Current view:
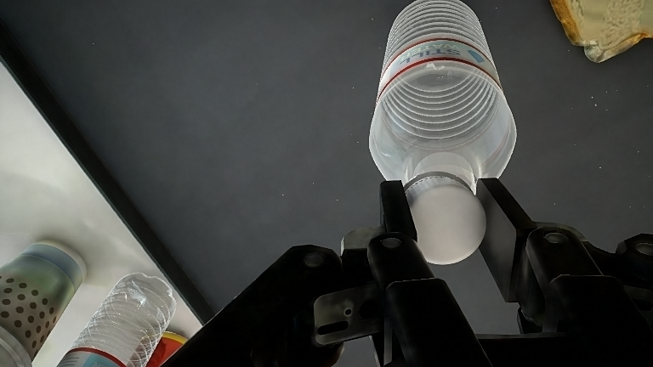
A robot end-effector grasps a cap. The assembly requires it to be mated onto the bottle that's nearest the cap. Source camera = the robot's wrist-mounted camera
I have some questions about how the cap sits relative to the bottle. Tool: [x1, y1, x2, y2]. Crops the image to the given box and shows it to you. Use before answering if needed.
[360, 100, 520, 260]
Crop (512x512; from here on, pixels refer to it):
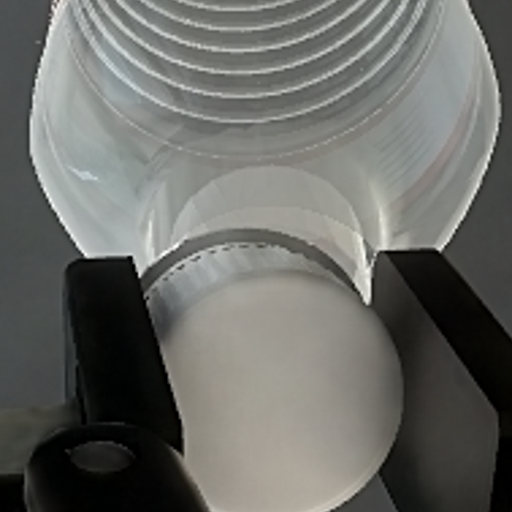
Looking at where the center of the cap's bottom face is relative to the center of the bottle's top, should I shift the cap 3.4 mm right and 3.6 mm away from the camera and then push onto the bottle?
No. Tilt the cap's rear end 10° left and 18° away from the camera, pivoting on its leading end. Then make that move, and push it straight on.
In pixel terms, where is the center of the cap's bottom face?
(238, 356)
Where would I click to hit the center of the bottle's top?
(269, 312)
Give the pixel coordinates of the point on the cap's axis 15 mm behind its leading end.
(268, 398)
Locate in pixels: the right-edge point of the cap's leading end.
(372, 344)
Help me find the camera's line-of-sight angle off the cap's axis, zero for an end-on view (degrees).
19°
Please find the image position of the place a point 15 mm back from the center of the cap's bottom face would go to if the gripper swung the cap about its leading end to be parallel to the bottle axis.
(241, 444)
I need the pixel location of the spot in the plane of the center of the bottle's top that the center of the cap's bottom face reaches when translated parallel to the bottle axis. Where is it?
(236, 285)
